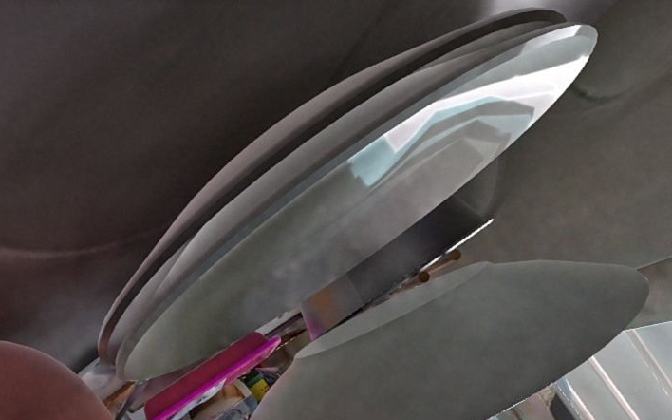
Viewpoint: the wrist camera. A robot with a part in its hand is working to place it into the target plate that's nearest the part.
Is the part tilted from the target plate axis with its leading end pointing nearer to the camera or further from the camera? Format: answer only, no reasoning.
Nearer

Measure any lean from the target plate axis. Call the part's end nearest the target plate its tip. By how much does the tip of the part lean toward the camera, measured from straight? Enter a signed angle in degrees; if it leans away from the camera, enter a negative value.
3°

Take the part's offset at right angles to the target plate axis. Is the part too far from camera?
Yes

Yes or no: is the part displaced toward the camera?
No
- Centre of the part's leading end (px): (387, 309)
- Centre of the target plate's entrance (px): (349, 243)
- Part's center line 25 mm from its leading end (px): (409, 353)
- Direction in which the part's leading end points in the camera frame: [-0.45, -0.89, -0.02]
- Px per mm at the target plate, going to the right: 2.4
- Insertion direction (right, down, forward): [-0.57, -0.82, 0.05]
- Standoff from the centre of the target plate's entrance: 33.2 mm
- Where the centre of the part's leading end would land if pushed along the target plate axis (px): (349, 255)
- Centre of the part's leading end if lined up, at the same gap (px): (394, 307)
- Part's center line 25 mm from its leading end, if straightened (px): (416, 350)
